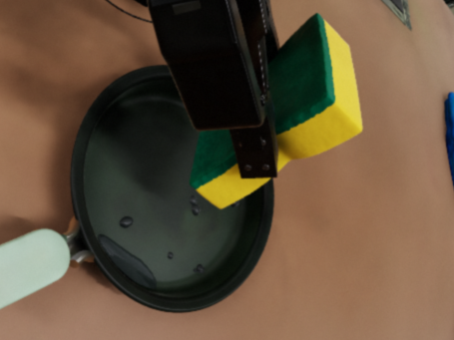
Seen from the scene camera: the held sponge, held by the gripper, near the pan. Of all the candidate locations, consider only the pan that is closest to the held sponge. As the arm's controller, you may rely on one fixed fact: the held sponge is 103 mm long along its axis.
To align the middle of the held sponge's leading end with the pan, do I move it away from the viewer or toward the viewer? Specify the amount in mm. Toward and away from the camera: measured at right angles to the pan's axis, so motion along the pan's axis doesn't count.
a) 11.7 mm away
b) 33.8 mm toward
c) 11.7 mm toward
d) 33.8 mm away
c
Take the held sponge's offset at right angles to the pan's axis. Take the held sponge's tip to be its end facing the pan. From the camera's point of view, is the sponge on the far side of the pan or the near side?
The far side
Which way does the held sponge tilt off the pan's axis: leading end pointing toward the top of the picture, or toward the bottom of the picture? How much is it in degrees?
down, 9 deg
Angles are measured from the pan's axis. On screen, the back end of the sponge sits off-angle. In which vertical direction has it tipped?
Up
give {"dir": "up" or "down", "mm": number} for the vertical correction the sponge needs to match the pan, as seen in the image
{"dir": "down", "mm": 15.2}
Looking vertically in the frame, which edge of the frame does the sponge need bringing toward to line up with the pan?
The bottom edge
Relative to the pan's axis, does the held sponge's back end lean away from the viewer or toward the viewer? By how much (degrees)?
away, 8 deg
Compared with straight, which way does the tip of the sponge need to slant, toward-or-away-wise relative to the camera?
Away from the camera
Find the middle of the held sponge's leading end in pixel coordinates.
[213, 150]
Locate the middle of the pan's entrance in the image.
[189, 184]
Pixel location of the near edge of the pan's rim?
[85, 217]
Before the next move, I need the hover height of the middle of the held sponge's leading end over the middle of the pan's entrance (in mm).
18.7 mm
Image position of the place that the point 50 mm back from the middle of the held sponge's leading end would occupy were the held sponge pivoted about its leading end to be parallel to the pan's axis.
[269, 128]
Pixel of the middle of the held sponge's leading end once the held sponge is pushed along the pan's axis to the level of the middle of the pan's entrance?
[195, 157]
